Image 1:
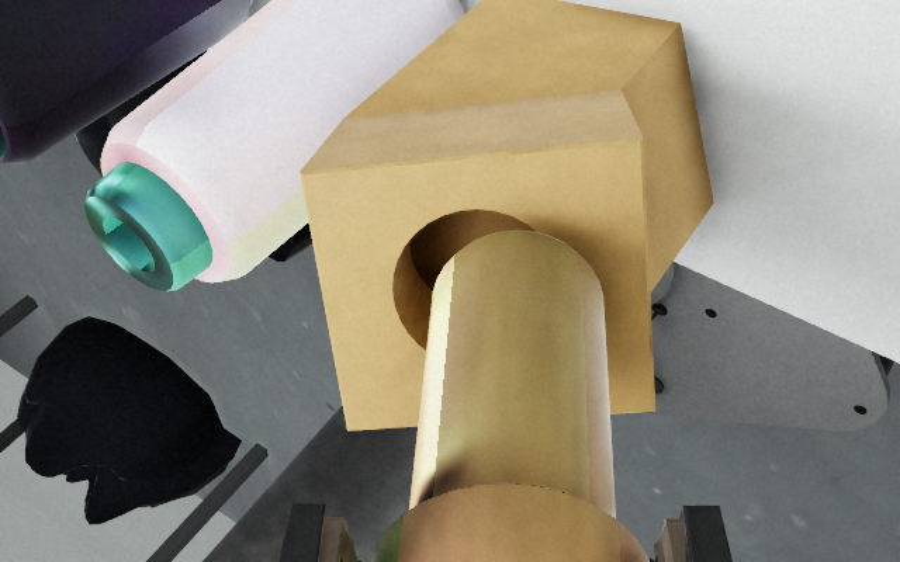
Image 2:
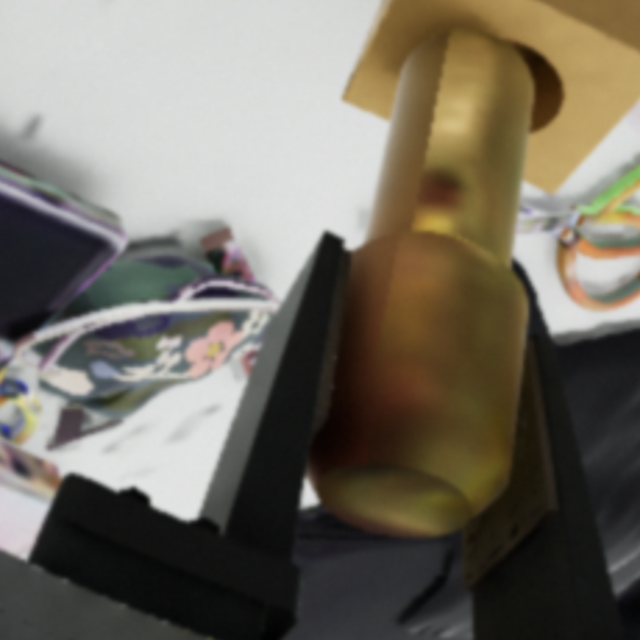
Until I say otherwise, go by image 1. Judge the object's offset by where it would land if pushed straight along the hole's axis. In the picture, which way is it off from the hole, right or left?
right

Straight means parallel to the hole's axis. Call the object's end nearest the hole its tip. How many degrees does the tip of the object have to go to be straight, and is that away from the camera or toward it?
10°, away from the camera
